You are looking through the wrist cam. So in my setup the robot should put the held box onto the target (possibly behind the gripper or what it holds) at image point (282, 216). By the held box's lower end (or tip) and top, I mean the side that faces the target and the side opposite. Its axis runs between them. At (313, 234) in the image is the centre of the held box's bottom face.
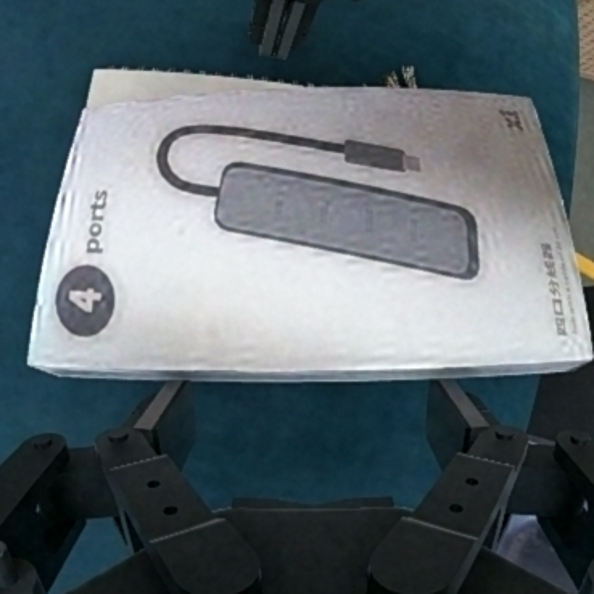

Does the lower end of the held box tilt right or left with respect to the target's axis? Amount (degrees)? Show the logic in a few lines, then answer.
Lower end at (313, 234)
20 mm back along its center line: (312, 207)
If it were straight, that would be at (328, 222)
The difference has a component of 14.9 px left
At about 2.89 px/mm, that's 14.9 / 2.89 = 5.2 mm
Its top leans asin(5.2 / 20) = 15° that way, so its lower end points right
So: right, 15°
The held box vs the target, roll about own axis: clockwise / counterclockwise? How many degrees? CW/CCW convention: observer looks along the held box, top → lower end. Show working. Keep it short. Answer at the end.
Across its lower end, its midline runs from (77, 243) to (552, 236)
Matched to the target, that would run from (77, 240) to (553, 239)
So it's rolled about 1° counterclockwise
So: counterclockwise, 1°
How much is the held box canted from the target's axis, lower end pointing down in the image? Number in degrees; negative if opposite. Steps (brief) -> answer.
Lower end at (313, 234)
20 mm back along its center line: (312, 207)
If it were straight, that would be at (328, 222)
The difference has a component of 15.0 px up in the image
At about 2.89 px/mm, that's 15.0 / 2.89 = 5.2 mm
Its top leans asin(5.2 / 20) = 15° that way, so its lower end points down in the image
So: 15
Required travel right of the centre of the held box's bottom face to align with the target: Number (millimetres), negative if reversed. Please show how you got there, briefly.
Lower end at (313, 234), target at (282, 216)
Gap along the axis ≈ 54.9 mm
Pushed straight on, it lands at (285, 255)
Its miss has a component of 3.5 px right
Scale that way ≈ 2.01 px/mm
Offset = 3.5 / 2.01 = 1.7 mm
So: -1.7
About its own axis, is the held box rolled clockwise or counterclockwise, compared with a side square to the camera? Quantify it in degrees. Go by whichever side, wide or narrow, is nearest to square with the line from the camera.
clockwise, 1°
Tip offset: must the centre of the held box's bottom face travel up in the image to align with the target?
yes
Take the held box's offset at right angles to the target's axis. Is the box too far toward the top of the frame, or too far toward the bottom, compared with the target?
Too far toward the bottom
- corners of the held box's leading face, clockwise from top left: (101, 136), (525, 129), (575, 370), (57, 376)
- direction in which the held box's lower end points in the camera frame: [0.02, 0.32, 0.95]
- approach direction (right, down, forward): [-0.25, 0.06, 0.97]
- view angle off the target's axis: 17°
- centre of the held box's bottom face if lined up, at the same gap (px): (309, 183)
